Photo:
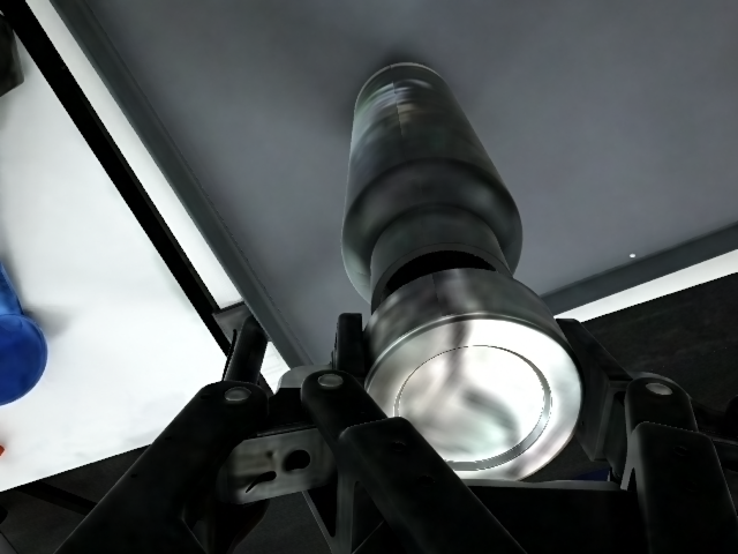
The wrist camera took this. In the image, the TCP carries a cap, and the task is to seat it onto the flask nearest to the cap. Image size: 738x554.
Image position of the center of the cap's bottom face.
(457, 357)
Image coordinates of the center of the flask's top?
(444, 308)
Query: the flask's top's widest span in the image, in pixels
149 px
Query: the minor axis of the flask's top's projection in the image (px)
124 px
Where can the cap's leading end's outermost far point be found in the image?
(474, 432)
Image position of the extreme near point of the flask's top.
(430, 243)
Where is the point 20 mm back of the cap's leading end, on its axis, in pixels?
(470, 403)
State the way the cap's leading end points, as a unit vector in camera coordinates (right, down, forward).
[-0.02, -0.44, 0.90]
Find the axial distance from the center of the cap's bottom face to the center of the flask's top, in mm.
30 mm
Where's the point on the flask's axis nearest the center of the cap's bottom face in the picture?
(456, 365)
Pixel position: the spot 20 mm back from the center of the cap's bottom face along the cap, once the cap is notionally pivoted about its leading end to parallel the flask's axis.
(468, 406)
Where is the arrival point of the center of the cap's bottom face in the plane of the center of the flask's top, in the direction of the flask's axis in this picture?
(445, 301)
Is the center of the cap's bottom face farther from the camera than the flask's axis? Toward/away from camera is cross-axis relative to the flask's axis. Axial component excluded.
no
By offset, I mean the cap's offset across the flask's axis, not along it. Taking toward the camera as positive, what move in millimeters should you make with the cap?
-3 mm
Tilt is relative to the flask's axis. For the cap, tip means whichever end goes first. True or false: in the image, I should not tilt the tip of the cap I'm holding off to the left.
True
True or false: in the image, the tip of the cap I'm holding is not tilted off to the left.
False
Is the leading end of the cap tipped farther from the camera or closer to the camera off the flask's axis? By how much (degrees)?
farther, 2°
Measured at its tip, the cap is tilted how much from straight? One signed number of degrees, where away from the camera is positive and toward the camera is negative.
+2°
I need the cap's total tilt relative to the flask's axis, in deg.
3°
